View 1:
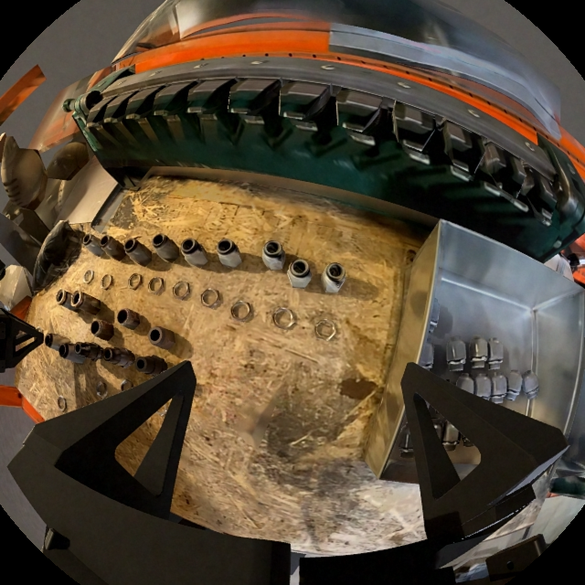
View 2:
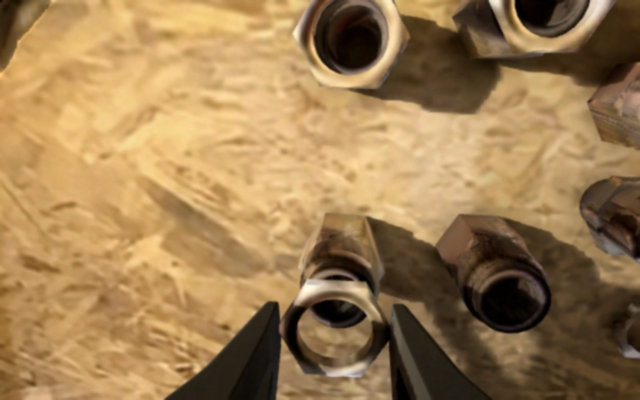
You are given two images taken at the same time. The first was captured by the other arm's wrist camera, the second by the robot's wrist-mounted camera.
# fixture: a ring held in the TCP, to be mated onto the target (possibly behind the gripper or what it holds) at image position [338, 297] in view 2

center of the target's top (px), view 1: (47, 339)
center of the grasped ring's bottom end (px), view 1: (39, 336)
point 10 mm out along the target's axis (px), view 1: (43, 338)
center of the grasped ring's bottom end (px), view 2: (334, 325)
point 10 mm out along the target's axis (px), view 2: (337, 314)
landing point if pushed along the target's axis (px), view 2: (338, 291)
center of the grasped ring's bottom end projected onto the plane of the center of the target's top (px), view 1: (47, 338)
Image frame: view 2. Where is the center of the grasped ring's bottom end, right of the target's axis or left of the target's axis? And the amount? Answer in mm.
left, 0.3 mm
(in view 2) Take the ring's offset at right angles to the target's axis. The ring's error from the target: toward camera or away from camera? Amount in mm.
Toward camera, 1.9 mm.
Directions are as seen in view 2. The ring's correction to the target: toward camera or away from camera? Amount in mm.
Away from camera, 1.9 mm.
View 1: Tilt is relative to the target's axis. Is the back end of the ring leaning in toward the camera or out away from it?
toward
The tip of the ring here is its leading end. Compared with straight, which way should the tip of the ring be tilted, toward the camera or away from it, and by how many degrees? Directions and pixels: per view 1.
Toward the camera, 2°
